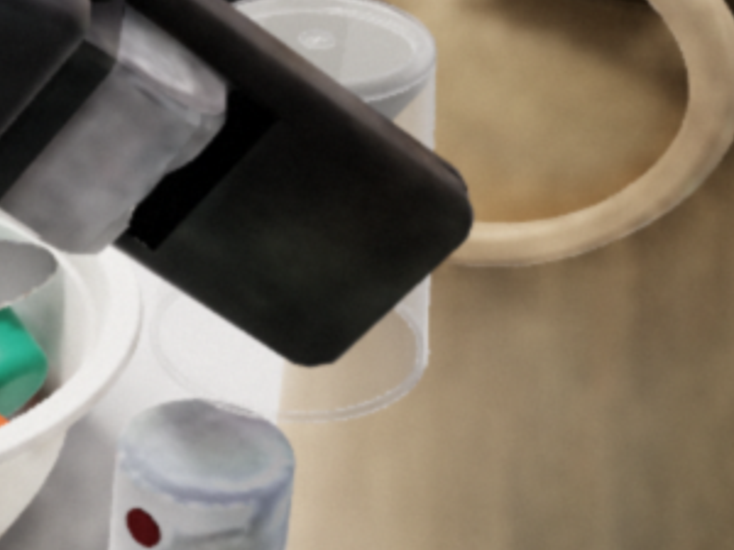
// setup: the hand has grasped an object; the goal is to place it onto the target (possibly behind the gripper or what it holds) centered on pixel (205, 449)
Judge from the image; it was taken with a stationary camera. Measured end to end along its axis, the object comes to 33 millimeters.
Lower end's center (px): (286, 341)
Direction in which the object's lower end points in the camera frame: [0.02, 0.82, 0.58]
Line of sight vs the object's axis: 56 degrees
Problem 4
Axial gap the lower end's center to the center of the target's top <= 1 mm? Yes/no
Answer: No
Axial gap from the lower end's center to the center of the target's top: 6.2 mm
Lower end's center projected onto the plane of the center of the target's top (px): (280, 392)
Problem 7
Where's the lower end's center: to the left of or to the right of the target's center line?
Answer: Right
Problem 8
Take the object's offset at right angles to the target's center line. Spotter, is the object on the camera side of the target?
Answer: No
